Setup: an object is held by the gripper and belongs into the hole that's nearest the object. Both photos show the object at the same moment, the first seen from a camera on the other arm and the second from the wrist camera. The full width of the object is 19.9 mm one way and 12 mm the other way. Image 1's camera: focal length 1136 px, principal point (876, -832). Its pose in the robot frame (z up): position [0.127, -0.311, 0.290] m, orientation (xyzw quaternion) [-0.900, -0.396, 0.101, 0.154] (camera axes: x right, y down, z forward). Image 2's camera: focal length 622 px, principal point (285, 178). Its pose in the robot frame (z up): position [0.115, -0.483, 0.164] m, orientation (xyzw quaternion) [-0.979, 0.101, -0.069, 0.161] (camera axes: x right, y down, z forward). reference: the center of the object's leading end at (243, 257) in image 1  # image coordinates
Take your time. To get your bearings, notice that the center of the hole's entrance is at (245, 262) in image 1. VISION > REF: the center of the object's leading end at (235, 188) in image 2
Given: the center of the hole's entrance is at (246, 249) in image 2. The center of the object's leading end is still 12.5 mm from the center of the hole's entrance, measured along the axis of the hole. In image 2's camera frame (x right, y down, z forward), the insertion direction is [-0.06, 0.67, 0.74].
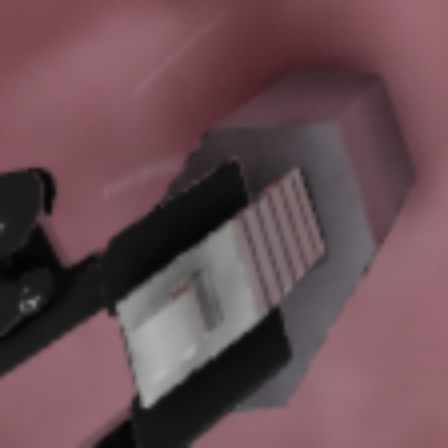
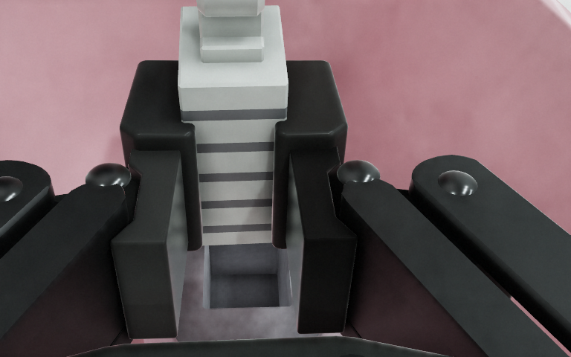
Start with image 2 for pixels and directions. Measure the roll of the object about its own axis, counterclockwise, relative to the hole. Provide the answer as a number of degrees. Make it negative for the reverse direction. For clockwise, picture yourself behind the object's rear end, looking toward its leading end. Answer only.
+1

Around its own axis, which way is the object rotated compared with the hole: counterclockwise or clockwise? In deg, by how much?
counterclockwise, 1 deg

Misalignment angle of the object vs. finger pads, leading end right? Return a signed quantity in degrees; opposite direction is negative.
0

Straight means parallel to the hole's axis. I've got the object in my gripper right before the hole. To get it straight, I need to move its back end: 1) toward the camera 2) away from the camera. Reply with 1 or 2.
2

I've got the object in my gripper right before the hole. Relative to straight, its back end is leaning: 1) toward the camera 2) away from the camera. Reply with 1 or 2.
1

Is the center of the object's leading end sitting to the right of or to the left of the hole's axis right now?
left

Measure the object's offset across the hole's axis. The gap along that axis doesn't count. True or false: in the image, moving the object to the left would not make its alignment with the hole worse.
False

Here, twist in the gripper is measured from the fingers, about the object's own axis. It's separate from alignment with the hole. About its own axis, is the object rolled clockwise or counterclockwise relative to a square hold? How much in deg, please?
counterclockwise, 1 deg

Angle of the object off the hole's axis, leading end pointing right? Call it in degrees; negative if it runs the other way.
+1

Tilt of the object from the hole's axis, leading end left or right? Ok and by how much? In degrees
right, 1 deg

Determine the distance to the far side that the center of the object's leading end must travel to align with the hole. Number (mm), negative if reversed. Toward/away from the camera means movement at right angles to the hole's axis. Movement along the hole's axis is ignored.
-2.2

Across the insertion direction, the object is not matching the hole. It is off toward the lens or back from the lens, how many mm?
Back from the lens, 2.2 mm.
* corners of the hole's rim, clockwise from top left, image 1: (158, 266), (303, 166), (330, 258), (183, 366)
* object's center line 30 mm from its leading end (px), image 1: (183, 317)
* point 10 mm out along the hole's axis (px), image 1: (234, 277)
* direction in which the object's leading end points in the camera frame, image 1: [-0.20, 0.53, 0.83]
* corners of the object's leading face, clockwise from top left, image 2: (196, 140), (271, 137), (280, 243), (194, 247)
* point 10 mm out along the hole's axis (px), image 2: (246, 210)
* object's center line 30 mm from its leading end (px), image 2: (231, 28)
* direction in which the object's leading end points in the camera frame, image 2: [-0.05, 0.61, 0.79]
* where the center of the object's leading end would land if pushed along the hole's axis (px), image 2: (236, 238)
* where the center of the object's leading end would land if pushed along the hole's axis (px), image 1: (258, 240)

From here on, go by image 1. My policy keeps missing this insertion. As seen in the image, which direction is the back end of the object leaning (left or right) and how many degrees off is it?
Left, 4 degrees

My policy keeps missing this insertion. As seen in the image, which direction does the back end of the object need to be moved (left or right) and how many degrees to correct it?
Right, 4 degrees
